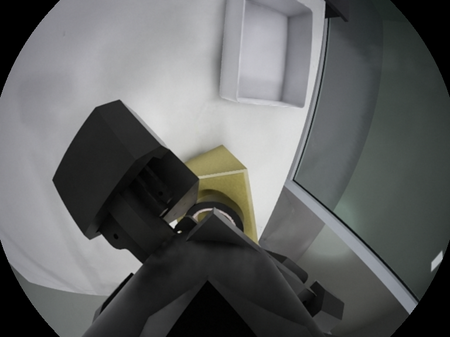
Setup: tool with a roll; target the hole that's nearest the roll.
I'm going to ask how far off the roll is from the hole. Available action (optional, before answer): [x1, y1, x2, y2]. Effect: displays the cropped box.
[170, 170, 280, 280]
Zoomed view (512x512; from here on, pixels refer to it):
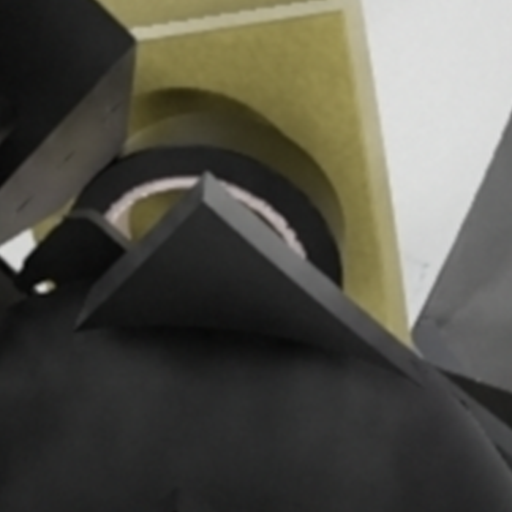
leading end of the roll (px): (216, 233)
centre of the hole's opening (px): (191, 212)
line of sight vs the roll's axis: 28.4 degrees
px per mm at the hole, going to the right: 4.4
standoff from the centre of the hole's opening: 3.8 mm
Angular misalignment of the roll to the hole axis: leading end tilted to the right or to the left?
left
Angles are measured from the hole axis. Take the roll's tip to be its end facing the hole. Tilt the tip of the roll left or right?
Right
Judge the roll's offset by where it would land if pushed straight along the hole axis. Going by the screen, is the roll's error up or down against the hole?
The error is down on the screen.
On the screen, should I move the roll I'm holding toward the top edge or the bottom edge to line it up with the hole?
top
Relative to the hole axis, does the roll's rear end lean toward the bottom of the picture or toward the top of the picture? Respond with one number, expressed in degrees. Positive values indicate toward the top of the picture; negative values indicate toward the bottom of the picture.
-2.2
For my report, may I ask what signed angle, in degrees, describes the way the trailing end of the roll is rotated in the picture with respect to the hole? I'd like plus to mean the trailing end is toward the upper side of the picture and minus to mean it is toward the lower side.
-2.2°
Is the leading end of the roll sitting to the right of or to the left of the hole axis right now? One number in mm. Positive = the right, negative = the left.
+6.7
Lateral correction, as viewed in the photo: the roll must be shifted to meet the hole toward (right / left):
Left
